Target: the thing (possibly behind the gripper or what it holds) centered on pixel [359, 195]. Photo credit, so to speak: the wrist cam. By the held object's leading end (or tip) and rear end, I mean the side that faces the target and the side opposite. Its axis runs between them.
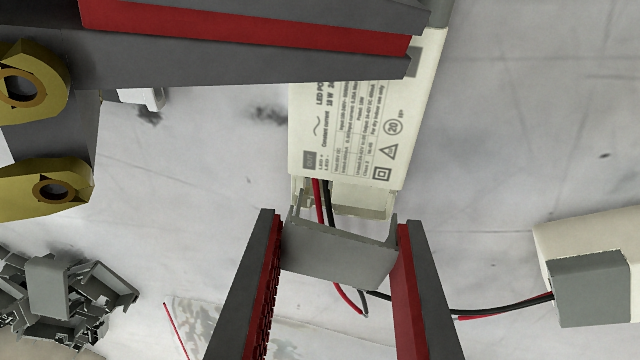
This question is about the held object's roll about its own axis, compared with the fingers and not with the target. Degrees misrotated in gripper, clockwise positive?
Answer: +13°
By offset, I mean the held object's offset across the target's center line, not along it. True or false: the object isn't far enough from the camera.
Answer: False
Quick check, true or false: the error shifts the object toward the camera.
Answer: False
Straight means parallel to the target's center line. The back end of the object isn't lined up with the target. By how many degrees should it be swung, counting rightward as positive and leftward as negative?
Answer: -4°
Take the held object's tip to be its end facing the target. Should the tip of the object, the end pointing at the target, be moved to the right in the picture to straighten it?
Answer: Yes
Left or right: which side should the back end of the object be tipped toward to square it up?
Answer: Left
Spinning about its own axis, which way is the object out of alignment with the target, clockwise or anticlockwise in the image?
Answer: It's out clockwise.
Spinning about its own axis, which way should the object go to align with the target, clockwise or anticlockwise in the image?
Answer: It should go anticlockwise.
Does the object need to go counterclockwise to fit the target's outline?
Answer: Yes
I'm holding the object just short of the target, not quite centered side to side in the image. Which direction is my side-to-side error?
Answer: Leftward.
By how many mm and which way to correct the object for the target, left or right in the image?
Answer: 6 mm right
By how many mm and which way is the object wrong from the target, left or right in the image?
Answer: 6 mm left
